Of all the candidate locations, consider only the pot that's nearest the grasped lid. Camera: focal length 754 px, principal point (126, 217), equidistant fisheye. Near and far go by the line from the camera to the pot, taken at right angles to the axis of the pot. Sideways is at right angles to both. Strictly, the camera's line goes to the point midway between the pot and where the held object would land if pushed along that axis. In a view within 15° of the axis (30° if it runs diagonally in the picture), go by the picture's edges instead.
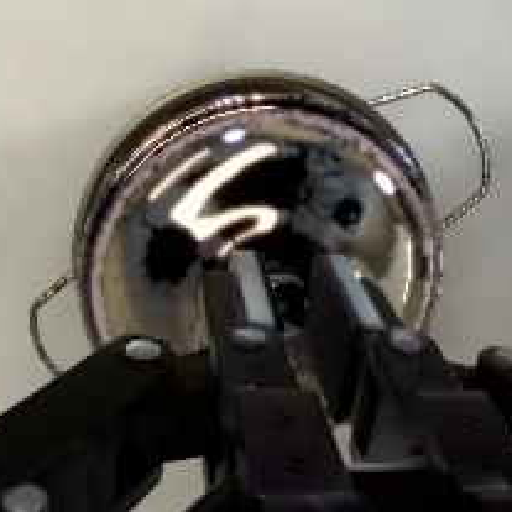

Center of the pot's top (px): (260, 259)
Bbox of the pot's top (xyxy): [73, 71, 438, 425]
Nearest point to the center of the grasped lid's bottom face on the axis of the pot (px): (262, 264)
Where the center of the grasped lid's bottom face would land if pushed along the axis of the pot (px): (264, 278)
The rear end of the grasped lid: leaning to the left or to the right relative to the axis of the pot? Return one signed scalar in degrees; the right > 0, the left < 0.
2
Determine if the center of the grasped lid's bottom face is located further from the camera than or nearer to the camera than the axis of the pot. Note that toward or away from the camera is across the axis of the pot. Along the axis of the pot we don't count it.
Further
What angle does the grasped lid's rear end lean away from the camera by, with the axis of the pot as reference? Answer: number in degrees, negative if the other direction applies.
2
